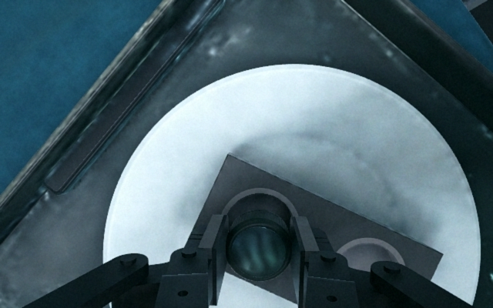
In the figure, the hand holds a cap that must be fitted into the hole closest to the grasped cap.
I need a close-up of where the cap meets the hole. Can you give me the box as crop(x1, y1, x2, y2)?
crop(180, 168, 320, 308)
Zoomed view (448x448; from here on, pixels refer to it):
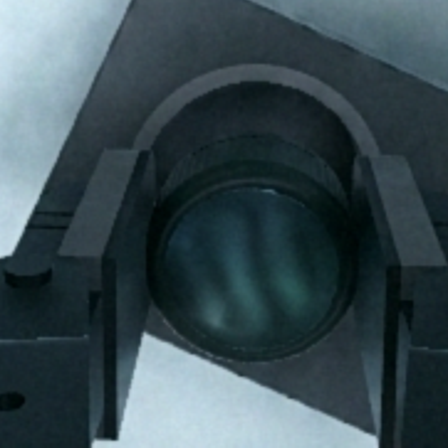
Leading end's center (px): (252, 221)
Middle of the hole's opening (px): (255, 194)
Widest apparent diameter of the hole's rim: 229 px
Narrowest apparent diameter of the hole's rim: 224 px
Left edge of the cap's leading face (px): (156, 219)
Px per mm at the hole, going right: 6.7
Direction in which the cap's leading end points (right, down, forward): [0.05, -0.17, 0.98]
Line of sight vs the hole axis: 14°
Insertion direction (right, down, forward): [-0.02, -0.03, 1.00]
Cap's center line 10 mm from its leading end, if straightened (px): (257, 241)
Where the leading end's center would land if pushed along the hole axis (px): (251, 215)
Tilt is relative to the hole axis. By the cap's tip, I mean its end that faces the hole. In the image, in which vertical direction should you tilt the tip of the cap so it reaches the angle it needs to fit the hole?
Down
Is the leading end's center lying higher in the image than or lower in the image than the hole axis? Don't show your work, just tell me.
Lower
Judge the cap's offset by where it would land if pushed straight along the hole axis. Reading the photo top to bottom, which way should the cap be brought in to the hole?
Toward the top
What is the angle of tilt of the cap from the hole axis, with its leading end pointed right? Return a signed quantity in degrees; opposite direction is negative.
4
